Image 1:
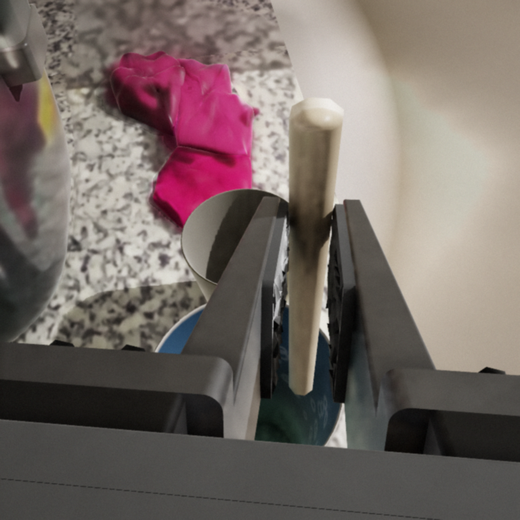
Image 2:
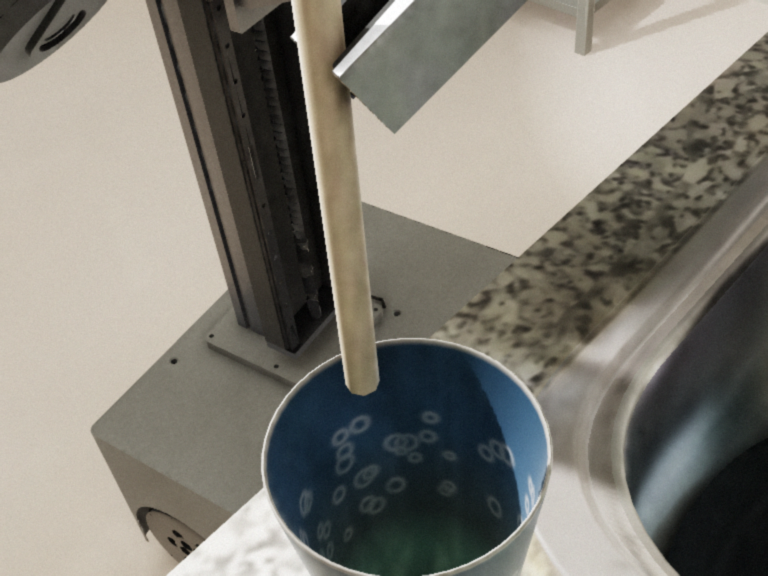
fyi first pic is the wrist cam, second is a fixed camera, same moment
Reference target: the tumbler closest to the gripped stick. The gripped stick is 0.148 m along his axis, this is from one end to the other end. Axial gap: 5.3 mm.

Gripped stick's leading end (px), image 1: (301, 383)
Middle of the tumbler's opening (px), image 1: (243, 381)
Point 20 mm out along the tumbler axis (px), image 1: (240, 364)
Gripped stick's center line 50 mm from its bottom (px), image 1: (303, 334)
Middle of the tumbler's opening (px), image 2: (405, 446)
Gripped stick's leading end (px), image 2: (362, 382)
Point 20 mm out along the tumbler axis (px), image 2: (400, 406)
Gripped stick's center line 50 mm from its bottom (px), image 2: (349, 271)
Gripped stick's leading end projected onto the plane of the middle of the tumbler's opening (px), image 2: (364, 392)
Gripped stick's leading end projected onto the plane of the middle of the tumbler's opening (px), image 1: (300, 387)
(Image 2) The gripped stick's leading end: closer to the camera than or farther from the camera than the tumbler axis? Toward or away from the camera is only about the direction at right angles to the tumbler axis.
Farther
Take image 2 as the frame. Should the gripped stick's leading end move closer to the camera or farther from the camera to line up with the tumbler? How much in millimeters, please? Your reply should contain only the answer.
Closer, 23.3 mm
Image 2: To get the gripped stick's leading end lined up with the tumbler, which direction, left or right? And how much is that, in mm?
Right, 10.6 mm
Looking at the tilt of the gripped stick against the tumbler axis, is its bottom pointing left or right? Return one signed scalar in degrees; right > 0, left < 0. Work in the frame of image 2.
-1
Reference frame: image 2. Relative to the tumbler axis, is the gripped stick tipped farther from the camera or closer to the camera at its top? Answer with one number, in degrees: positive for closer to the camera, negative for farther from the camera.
0
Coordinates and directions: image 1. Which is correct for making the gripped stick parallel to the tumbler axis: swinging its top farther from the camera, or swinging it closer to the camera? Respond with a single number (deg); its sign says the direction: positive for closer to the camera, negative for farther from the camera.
-1
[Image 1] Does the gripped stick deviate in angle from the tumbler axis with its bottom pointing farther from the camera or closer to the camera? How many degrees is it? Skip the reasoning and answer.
Farther, 1°
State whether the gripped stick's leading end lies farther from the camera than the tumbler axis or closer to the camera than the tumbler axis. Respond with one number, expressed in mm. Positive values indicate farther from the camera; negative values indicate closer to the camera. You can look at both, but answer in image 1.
-3.7
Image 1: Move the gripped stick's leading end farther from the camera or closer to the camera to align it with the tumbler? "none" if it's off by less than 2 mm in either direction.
Farther
